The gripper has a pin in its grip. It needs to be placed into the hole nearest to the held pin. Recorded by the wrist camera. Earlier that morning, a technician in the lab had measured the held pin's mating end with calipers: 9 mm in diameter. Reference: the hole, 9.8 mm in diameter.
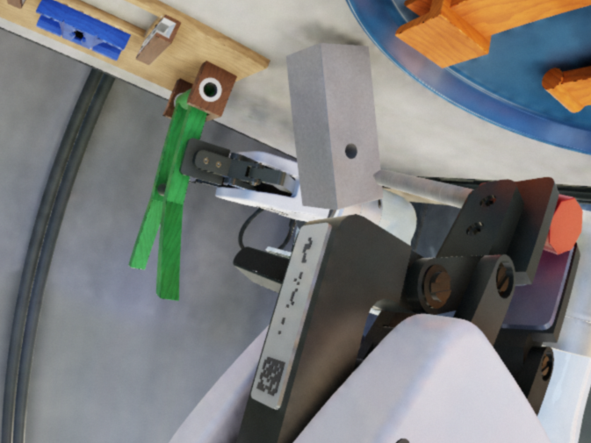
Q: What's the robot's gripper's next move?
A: Swing the pin's rear end 4.9 deg toward the top of the picture and 16.4 deg away from the viewer, pivoting on its leading end. Move the pin 15 mm toward the top of the picture. Then push it straight in.
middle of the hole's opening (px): (351, 151)
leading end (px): (375, 175)
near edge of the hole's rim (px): (345, 150)
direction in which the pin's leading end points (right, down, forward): [-0.43, -0.21, 0.88]
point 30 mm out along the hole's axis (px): (385, 149)
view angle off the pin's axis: 28.1 deg
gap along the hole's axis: 22 mm
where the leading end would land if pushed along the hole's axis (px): (351, 175)
